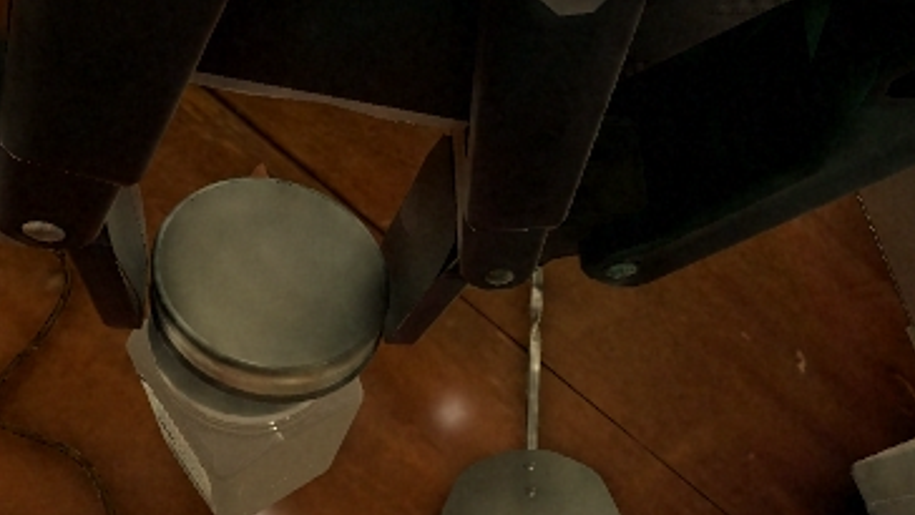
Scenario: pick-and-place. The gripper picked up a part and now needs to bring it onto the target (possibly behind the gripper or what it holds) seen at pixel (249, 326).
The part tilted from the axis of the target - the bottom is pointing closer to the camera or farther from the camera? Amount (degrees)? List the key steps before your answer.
Bottom at [273, 302]
10 mm back along its center line: [277, 272]
If it were straight, that would be at [274, 278]
The difference has a component of 6.4 px farther from the camera
At about 4.93 px/mm, that's 6.4 / 4.93 = 1.3 mm
Its rear end leans asin(1.3 / 10) = 7° that way, so its bottom points closer to the camera
So: Closer, 7°
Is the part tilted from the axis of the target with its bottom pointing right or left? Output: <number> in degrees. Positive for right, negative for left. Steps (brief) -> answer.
Bottom at [273, 302]
10 mm back along its center line: [277, 272]
If it were straight, that would be at [274, 278]
The difference has a component of 3.1 px right
At about 5.65 px/mm, that's 3.1 / 5.65 = 0.5 mm
Its rear end leans asin(0.5 / 10) = 3° that way, so its bottom points left
So: -3
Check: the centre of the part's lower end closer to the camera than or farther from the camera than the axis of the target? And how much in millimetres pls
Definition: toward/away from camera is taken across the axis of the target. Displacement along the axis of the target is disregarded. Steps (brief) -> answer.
Bottom at [273, 302], target at [249, 326]
Gap along the axis ≈ 8.2 mm
Pushed straight on, it lands at [272, 320]
Its miss has a component of 7.5 px farther from the camera
Scale that way ≈ 4.46 px/mm
Offset = 7.5 / 4.46 = 1.7 mm
So: Farther, 1.7 mm
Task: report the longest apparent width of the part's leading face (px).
237 px
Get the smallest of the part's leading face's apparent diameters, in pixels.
191 px
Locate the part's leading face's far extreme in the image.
[273, 211]
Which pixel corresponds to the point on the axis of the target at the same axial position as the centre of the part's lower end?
[248, 308]
